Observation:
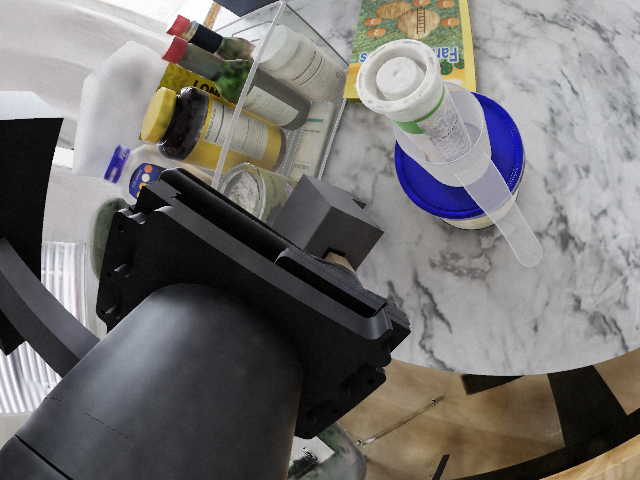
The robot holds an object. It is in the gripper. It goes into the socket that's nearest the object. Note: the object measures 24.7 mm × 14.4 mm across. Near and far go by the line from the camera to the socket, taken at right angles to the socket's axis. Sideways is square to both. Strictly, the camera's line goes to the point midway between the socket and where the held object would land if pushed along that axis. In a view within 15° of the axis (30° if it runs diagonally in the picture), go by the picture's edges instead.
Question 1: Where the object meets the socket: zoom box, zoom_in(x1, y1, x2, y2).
zoom_in(290, 210, 390, 310)
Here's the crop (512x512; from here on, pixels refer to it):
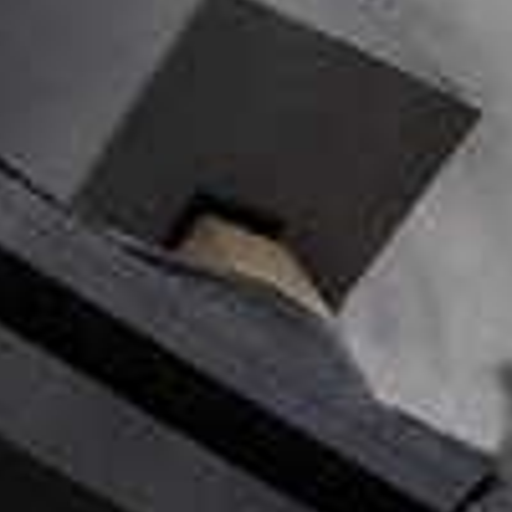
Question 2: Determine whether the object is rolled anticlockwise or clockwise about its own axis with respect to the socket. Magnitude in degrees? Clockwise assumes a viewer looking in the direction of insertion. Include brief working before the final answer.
Across its leading end, its midline runs from (145, 365) to (244, 228)
Matched to the socket, that would run from (146, 365) to (243, 228)
So it's rolled about 1° clockwise
=> 1 degree clockwise
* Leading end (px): (194, 298)
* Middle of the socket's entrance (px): (190, 282)
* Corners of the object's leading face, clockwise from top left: (203, 211), (284, 244), (185, 378), (104, 352)
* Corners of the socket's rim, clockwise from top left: (197, 189), (287, 222), (183, 366), (92, 341)
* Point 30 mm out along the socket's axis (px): (280, 431)
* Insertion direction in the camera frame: [-0.35, -0.54, 0.76]
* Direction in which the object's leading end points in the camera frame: [-0.32, -0.52, 0.79]
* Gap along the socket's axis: 1.5 mm
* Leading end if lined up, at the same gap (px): (194, 289)
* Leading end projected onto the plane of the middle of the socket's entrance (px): (190, 292)
